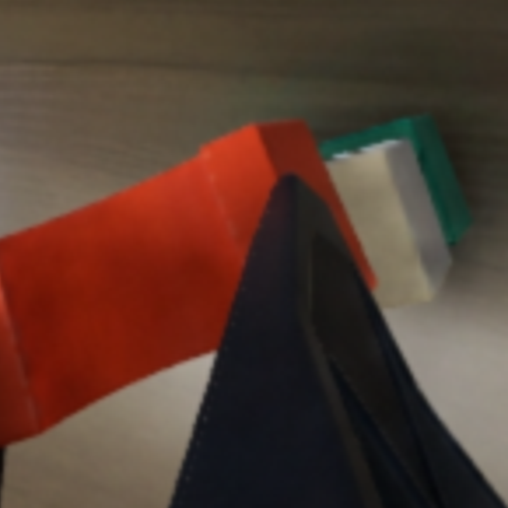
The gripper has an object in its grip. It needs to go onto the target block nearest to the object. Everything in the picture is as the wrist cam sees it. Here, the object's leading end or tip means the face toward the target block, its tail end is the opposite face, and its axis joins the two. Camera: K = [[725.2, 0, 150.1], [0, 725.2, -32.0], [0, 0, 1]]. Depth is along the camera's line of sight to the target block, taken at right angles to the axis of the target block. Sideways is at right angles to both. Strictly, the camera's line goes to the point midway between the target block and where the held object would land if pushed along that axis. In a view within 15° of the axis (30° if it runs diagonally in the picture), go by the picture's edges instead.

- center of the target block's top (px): (265, 252)
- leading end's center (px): (192, 255)
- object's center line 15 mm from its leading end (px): (156, 270)
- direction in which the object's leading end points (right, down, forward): [0.44, 0.17, 0.88]
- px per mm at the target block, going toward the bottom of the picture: 5.2
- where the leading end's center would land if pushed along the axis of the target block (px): (246, 231)
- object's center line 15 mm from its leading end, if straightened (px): (151, 272)
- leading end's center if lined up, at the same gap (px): (212, 280)

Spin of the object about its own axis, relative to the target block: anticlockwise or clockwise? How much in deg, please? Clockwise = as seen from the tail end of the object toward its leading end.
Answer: 7° anticlockwise

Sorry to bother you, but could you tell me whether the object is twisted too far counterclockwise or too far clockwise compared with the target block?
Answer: Counterclockwise

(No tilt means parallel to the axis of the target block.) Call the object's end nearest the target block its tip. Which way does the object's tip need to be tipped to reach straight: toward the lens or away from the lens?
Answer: Toward the lens, by 4°.

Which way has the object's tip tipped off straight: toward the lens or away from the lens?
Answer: Away from the lens, by 4°.

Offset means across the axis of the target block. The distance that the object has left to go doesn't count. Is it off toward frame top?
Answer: Yes

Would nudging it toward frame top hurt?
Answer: Yes

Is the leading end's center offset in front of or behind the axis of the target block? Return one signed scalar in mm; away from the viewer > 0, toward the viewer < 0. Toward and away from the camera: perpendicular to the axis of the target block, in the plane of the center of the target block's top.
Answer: 1.8
